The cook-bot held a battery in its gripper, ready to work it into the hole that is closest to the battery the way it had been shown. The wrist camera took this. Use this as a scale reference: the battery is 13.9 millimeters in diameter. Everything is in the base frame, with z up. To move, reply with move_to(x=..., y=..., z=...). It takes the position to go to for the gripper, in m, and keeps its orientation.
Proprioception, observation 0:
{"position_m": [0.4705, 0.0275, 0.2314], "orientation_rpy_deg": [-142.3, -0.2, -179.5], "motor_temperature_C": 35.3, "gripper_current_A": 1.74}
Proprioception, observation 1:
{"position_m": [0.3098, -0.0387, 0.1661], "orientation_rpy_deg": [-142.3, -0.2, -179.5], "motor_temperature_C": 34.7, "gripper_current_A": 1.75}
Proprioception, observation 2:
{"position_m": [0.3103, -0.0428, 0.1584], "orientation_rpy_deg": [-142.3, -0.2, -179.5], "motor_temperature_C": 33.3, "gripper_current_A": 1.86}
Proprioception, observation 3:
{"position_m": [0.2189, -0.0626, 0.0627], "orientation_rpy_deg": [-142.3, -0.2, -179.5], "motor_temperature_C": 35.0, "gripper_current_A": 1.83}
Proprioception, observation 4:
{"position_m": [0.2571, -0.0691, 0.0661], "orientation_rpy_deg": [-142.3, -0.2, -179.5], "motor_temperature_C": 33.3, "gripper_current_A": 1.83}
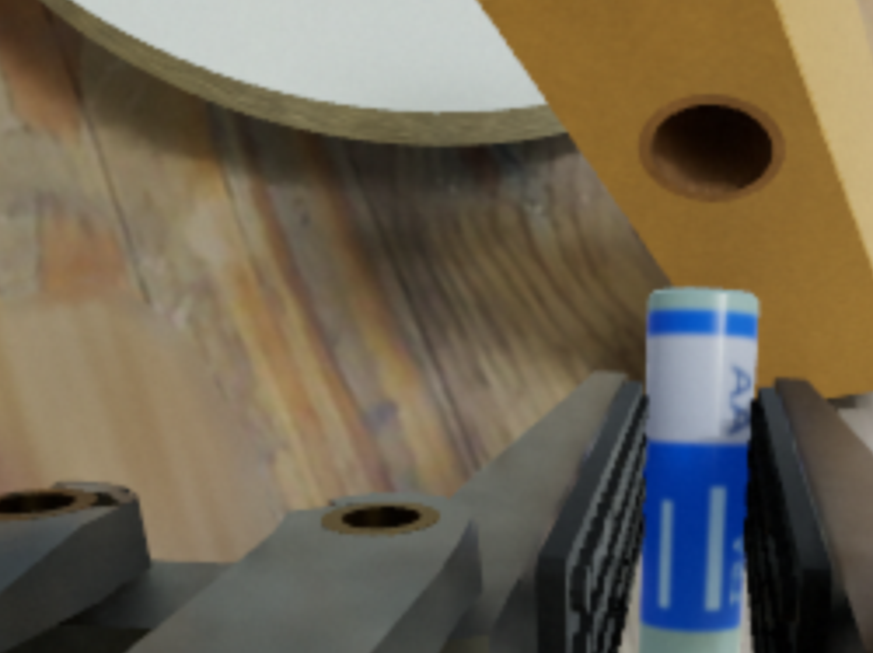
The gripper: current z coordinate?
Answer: 0.0661 m
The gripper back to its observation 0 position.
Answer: move_to(x=0.4705, y=0.0275, z=0.2314)
